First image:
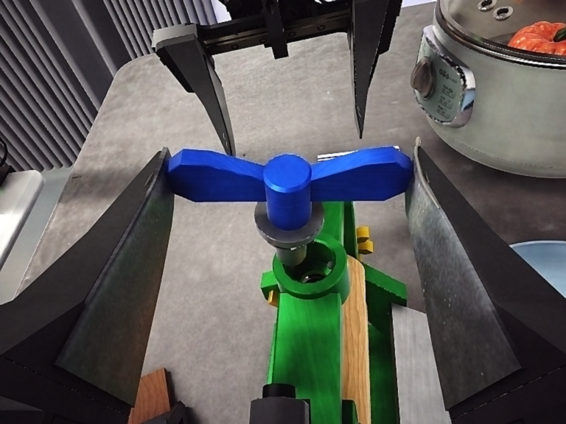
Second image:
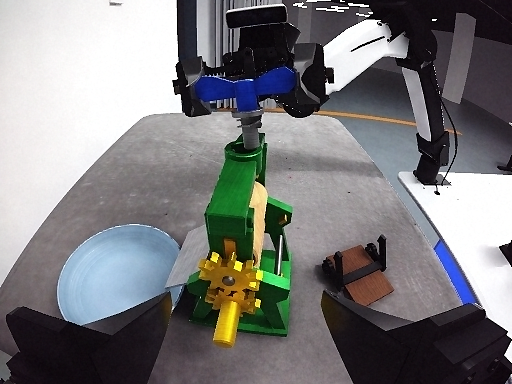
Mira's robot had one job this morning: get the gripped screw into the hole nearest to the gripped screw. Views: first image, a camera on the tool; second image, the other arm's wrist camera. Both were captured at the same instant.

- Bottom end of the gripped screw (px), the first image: [291, 254]
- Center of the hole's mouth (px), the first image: [309, 260]
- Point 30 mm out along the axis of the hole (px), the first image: [297, 211]
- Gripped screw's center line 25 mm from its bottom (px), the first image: [289, 220]
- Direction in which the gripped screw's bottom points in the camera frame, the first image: [0.04, 0.56, 0.83]
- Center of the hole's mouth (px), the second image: [243, 147]
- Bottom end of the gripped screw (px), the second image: [252, 148]
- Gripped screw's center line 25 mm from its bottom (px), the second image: [248, 116]
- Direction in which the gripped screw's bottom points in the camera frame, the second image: [0.11, 0.87, 0.48]
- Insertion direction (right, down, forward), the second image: [-0.03, 0.81, 0.59]
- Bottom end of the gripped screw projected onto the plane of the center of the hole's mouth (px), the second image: [252, 149]
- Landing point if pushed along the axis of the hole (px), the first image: [291, 256]
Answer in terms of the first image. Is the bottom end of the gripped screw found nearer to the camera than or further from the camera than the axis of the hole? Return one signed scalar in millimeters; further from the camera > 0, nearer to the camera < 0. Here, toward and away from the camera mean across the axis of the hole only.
4.0
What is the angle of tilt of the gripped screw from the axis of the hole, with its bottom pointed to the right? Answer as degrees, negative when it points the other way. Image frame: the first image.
-7
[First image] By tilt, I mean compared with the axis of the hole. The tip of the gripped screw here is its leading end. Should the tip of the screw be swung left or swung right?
It should be swung right.
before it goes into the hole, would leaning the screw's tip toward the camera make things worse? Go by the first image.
no
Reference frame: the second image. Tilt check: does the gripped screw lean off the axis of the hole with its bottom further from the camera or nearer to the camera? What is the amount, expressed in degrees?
8 degrees nearer
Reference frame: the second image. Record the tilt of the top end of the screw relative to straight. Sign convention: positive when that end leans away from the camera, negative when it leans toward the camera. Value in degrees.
8°
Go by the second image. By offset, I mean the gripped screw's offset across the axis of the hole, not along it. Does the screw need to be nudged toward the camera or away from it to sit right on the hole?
Away from it
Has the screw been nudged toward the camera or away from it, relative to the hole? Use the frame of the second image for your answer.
Toward it
